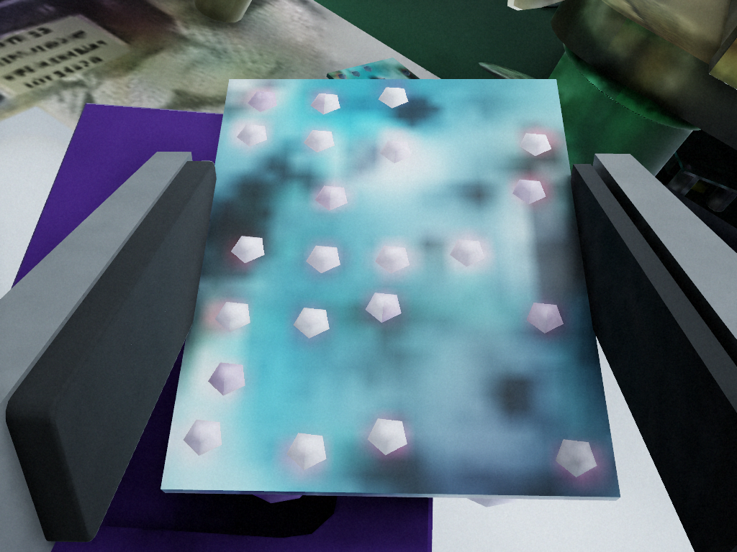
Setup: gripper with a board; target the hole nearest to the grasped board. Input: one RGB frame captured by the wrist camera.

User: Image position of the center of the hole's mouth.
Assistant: (214, 336)

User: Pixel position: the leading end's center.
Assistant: (387, 320)

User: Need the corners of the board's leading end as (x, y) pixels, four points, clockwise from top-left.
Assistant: (274, 173), (508, 177), (535, 513), (232, 503)

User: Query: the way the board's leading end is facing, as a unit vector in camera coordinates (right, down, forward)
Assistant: [0.02, 0.50, 0.87]

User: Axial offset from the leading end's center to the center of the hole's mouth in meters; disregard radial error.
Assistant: 0.002 m

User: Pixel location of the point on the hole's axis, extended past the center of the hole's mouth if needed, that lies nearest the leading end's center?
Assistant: (211, 328)

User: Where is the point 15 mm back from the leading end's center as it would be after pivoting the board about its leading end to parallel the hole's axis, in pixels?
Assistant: (395, 257)

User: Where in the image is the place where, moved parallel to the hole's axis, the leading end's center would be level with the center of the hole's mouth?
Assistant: (386, 328)

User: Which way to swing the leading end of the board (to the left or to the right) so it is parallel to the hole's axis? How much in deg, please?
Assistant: Left, 3.8 degrees

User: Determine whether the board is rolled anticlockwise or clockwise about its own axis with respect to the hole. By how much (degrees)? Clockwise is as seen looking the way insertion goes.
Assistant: Anticlockwise, 1.9 degrees

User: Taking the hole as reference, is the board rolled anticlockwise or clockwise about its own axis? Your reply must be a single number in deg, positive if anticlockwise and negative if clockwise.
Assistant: 1.9

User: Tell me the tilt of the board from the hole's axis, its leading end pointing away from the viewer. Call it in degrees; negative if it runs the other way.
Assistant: 1.7

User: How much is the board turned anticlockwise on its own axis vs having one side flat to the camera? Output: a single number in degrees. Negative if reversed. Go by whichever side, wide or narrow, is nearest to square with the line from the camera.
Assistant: -1.1

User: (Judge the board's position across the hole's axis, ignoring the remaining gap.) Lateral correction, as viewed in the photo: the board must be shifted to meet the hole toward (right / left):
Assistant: Left

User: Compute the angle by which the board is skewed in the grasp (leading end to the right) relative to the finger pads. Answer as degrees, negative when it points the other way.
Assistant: 0.2
